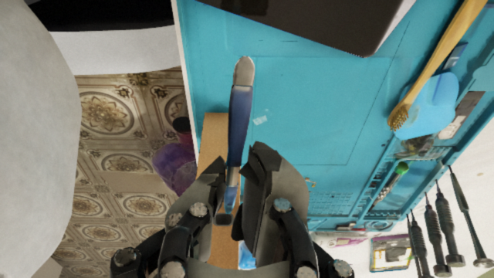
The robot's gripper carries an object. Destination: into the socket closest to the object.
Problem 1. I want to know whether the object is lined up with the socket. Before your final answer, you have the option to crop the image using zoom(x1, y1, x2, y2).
zoom(180, 170, 280, 270)
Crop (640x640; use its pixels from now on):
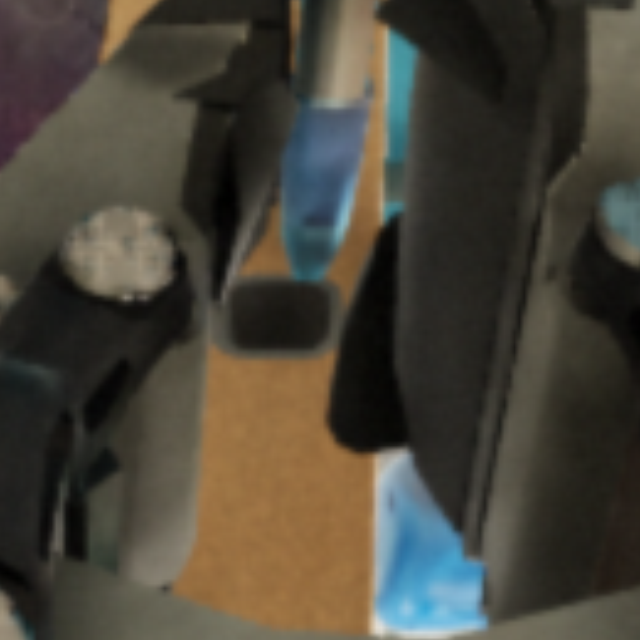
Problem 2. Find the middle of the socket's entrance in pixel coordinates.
(277, 315)
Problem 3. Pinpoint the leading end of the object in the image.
(308, 275)
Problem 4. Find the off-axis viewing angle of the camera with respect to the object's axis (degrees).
21°
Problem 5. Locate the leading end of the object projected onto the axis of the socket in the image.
(275, 286)
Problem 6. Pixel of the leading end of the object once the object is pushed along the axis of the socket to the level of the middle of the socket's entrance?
(309, 304)
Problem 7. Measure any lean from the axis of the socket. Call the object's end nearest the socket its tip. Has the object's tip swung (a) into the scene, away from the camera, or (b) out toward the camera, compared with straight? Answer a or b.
a
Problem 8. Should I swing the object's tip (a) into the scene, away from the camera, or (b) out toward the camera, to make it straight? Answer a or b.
b
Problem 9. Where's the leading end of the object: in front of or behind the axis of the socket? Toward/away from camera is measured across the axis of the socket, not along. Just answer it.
Behind
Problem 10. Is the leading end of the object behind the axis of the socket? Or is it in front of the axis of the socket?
Behind
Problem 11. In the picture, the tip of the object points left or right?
left
